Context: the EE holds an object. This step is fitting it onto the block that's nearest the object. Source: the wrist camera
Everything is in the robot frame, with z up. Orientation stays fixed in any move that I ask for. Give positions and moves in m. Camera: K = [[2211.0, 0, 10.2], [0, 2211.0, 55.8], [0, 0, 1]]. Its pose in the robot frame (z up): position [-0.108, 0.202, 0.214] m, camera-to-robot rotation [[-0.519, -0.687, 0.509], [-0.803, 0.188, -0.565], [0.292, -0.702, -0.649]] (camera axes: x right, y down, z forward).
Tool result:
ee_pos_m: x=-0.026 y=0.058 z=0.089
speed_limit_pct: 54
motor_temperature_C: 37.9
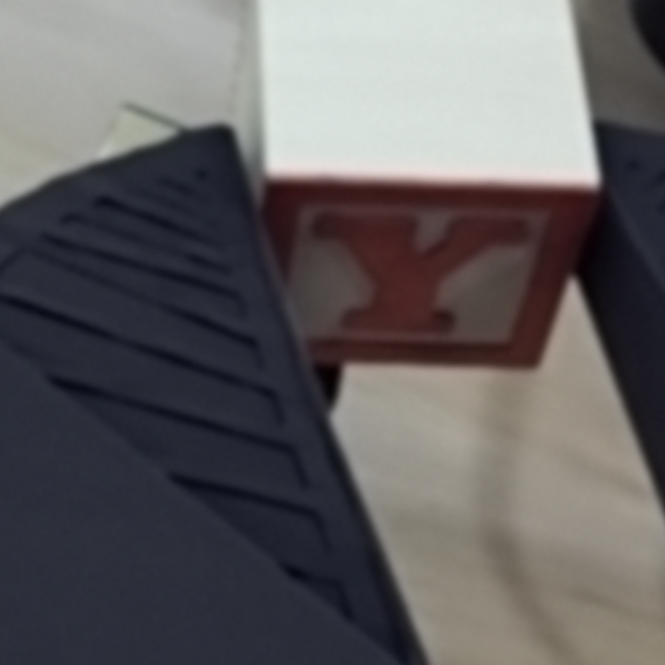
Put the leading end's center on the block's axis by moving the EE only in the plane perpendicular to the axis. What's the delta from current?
x=0.009 y=0.010 z=0.000

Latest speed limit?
54%
